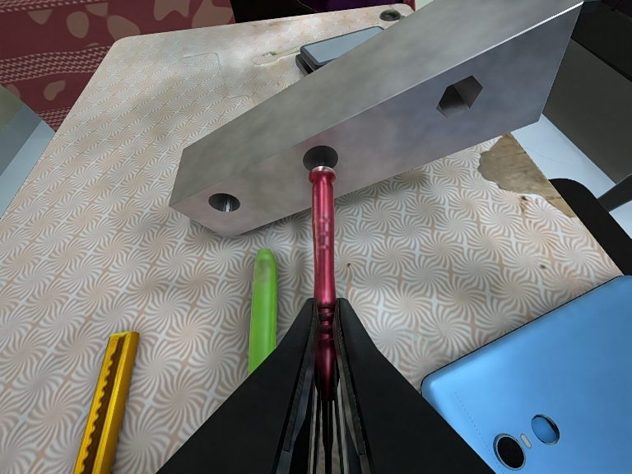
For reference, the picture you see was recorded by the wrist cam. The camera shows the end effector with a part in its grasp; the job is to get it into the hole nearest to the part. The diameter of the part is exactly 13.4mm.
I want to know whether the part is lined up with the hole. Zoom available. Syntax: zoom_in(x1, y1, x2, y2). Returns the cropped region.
zoom_in(220, 100, 380, 260)
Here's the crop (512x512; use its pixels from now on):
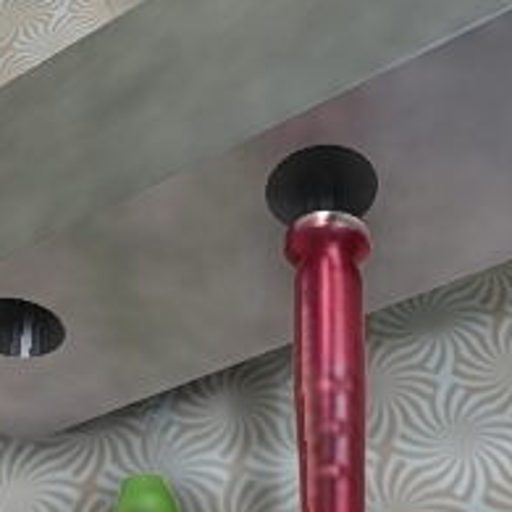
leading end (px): (327, 234)
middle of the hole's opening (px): (321, 191)
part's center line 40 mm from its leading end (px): (331, 473)
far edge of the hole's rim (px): (327, 232)
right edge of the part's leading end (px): (370, 231)
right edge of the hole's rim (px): (378, 182)
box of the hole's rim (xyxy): [265, 144, 378, 233]
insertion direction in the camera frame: [-0.09, -0.86, 0.49]
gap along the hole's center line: 0.73 cm
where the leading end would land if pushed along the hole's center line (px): (322, 201)
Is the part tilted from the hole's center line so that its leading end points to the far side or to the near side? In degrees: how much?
near side, 6 degrees
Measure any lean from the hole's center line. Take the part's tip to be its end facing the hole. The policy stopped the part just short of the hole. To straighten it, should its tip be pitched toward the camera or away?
Its tip should be pitched away from the camera.
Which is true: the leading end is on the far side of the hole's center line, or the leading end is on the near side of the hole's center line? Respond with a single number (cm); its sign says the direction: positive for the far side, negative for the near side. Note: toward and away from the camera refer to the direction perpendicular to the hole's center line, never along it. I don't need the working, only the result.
0.20
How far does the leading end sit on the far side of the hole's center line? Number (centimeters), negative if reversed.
0.20
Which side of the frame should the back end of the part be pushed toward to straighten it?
Right
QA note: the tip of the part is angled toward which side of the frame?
Right
